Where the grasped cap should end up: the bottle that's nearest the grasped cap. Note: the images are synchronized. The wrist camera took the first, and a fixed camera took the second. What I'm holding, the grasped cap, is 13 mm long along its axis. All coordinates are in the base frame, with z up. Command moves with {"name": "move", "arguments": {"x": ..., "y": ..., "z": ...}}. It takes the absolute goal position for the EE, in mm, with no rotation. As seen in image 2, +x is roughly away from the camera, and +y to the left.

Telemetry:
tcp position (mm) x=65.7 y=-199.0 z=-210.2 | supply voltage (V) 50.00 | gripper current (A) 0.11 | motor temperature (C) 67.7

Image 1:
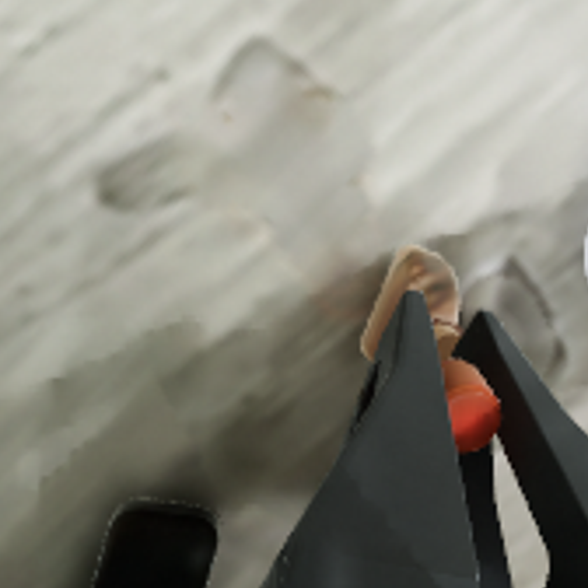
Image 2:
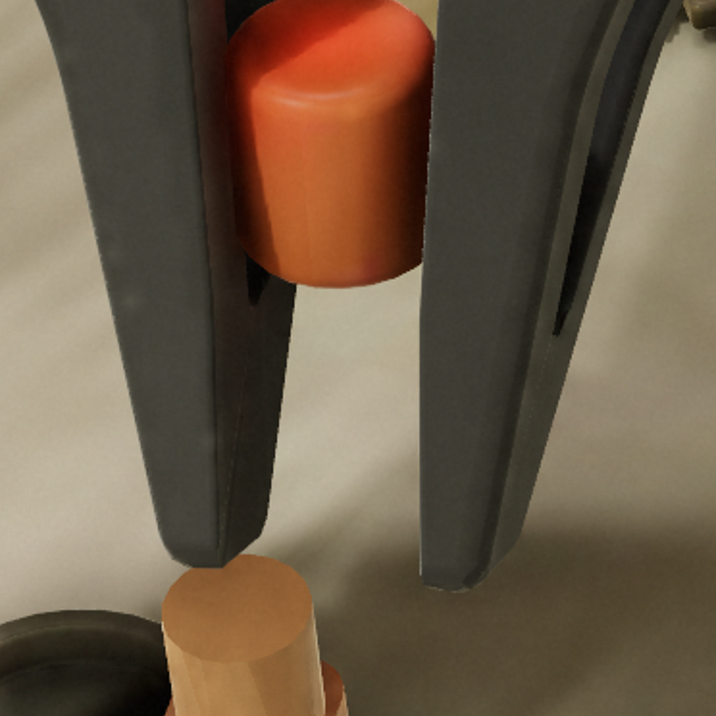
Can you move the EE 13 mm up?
{"name": "move", "arguments": {"x": 65.7, "y": -199.0, "z": -197.2}}
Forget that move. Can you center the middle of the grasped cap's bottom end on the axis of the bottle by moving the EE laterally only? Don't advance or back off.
{"name": "move", "arguments": {"x": 66.8, "y": -189.6, "z": -210.2}}
